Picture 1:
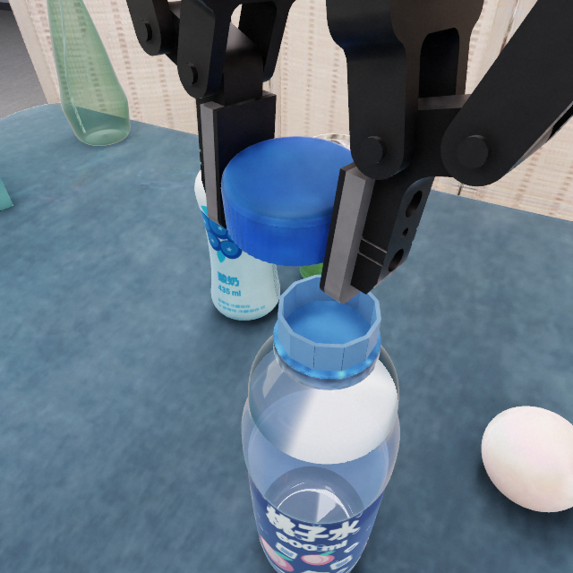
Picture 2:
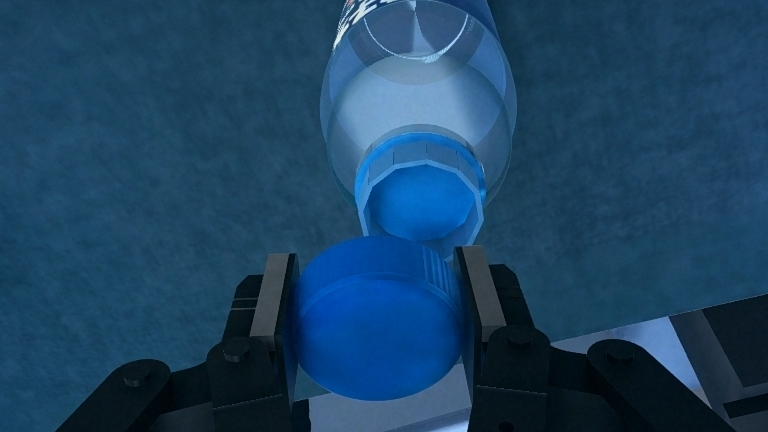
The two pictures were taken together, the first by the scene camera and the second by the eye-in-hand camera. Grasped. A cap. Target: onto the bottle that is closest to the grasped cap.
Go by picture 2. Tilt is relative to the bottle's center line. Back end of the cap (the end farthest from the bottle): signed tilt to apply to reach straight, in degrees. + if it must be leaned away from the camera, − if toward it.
-4.9°

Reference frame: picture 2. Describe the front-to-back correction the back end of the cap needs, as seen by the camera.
Leaning toward the camera

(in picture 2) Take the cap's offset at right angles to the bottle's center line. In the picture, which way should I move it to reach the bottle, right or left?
right

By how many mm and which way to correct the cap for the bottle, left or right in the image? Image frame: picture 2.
11.2 mm right

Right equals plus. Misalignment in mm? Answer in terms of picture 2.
-11.2 mm

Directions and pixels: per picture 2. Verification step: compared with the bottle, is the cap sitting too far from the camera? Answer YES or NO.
YES

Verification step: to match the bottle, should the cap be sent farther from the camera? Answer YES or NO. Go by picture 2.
NO

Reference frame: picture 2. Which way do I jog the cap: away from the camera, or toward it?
toward

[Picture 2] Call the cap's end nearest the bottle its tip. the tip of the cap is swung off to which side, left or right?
left
